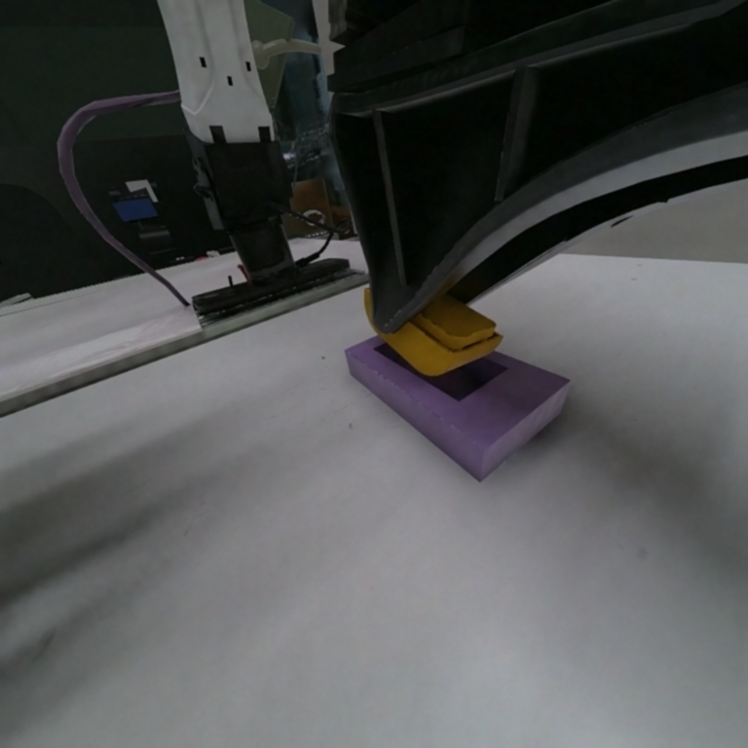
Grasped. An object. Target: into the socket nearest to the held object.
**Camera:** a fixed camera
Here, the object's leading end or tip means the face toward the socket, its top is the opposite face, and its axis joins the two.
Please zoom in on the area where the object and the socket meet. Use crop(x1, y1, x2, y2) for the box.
crop(320, 210, 580, 470)
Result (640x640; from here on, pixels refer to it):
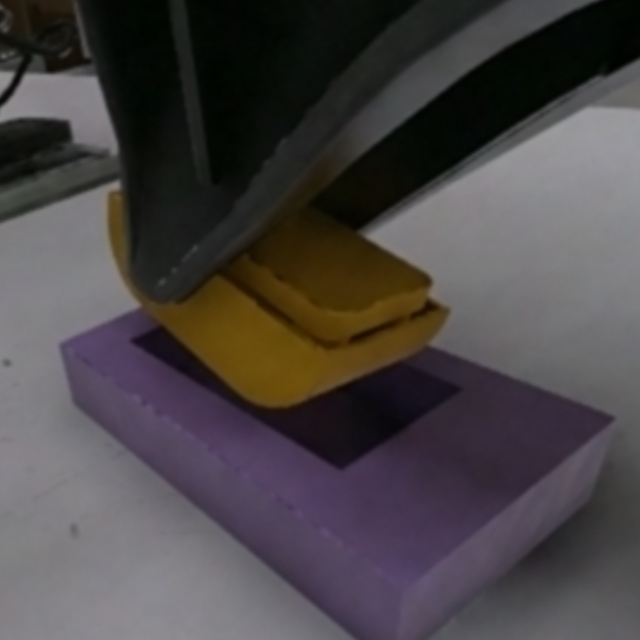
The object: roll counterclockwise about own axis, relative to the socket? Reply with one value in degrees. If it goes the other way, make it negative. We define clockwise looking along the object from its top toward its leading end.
-1
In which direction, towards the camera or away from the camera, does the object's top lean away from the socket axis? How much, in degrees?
5 degrees towards
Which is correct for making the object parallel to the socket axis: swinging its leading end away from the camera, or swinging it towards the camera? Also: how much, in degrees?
5 degrees towards
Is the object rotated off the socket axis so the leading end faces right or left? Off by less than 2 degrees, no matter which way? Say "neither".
left
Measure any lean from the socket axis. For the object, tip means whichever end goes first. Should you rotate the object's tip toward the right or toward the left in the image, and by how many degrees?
Toward the right, 15°
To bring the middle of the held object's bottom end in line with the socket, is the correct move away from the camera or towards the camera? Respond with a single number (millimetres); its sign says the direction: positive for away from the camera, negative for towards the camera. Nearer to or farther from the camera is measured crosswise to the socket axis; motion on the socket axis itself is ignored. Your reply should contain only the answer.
-3.0
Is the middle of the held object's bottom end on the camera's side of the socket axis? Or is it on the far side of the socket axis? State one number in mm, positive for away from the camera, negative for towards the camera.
3.0
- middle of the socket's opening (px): (275, 361)
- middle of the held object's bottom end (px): (243, 326)
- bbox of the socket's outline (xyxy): [127, 291, 464, 470]
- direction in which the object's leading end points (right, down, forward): [-0.10, 0.75, 0.66]
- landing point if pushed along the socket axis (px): (245, 356)
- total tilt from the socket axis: 16 degrees
